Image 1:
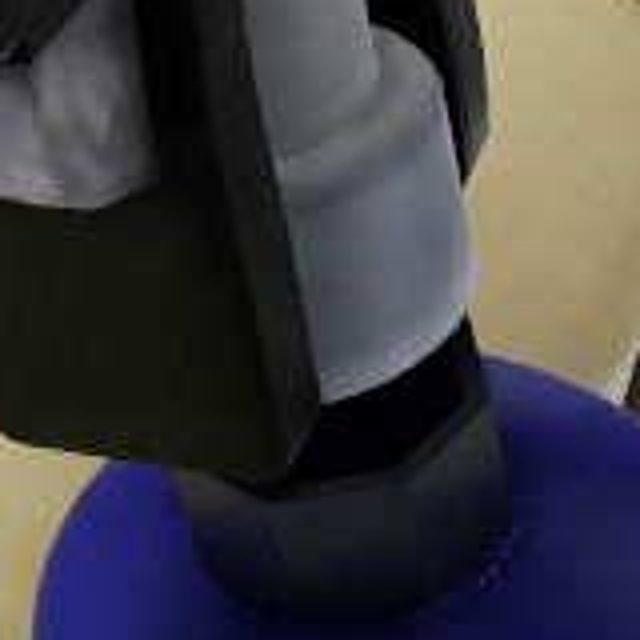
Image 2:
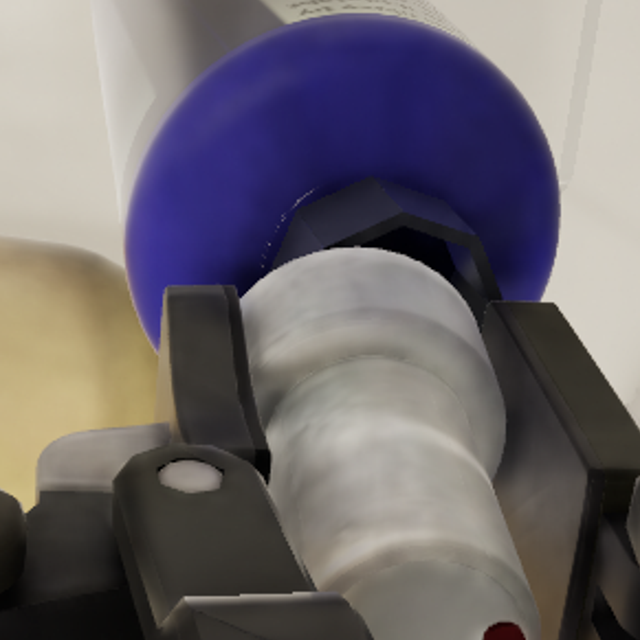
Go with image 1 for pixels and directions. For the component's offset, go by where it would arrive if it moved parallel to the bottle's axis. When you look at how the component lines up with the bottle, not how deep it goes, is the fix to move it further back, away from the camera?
No

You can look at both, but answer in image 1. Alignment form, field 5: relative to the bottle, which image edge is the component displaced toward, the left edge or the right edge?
Left edge

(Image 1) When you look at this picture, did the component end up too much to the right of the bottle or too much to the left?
left

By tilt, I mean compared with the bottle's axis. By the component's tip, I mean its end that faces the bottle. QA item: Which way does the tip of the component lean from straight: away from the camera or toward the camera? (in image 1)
The tip leans 6° toward the camera.

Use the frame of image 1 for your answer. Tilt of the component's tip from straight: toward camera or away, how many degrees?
Toward, 6°

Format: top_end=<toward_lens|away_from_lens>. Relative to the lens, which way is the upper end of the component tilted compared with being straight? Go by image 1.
top_end=away_from_lens
